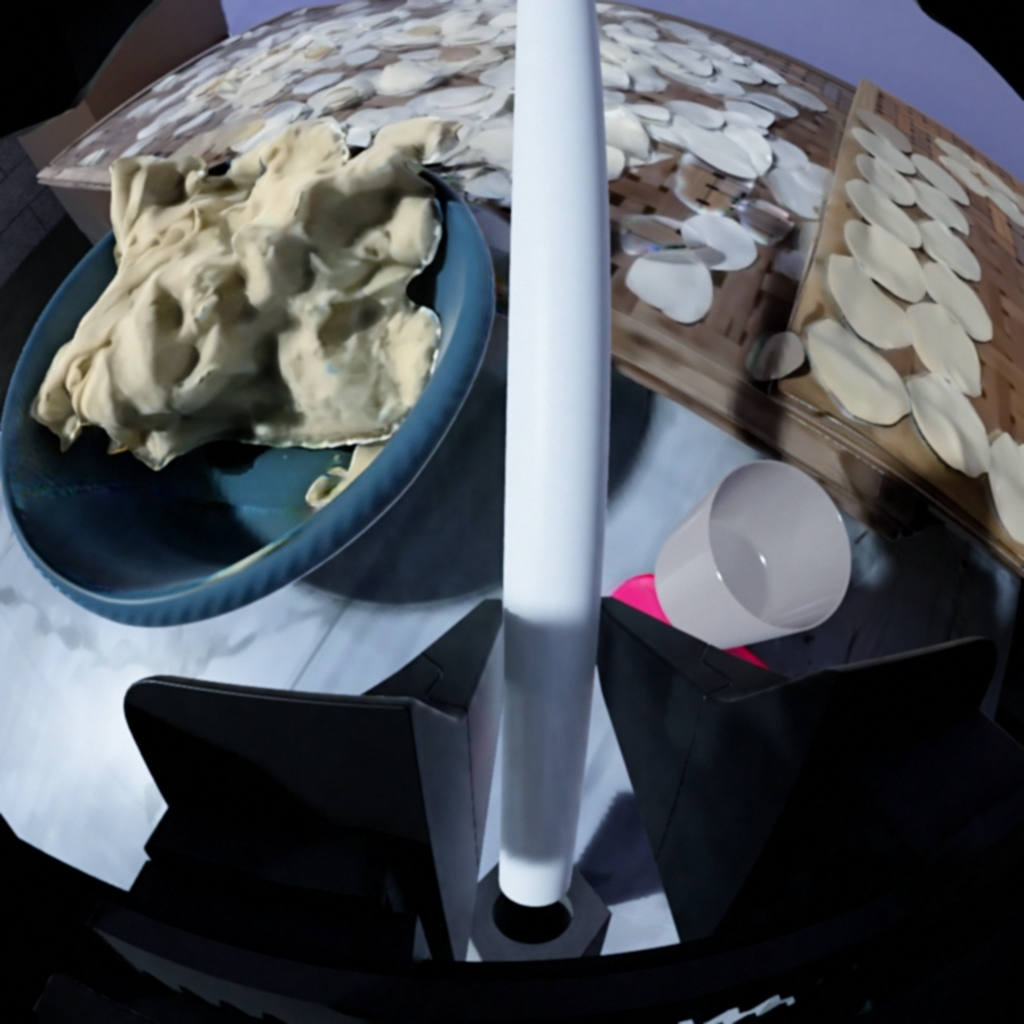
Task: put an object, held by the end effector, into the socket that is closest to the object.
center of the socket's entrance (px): [532, 911]
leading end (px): [534, 880]
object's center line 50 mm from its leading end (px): [544, 747]
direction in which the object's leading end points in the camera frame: [-0.02, 0.99, 0.15]
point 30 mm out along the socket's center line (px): [534, 855]
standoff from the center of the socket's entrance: 8.8 mm
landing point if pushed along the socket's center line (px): [534, 895]
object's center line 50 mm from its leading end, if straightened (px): [539, 760]
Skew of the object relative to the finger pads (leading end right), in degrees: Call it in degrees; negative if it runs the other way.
-1
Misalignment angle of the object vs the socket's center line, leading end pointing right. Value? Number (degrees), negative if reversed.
-1
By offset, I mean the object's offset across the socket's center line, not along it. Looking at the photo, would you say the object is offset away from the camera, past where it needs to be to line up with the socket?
Yes
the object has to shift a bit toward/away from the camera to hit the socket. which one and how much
toward, 6.0 mm
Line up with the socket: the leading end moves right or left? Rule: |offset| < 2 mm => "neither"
neither
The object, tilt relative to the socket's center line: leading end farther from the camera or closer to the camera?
closer
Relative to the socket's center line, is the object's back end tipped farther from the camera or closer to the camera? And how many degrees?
farther, 6°
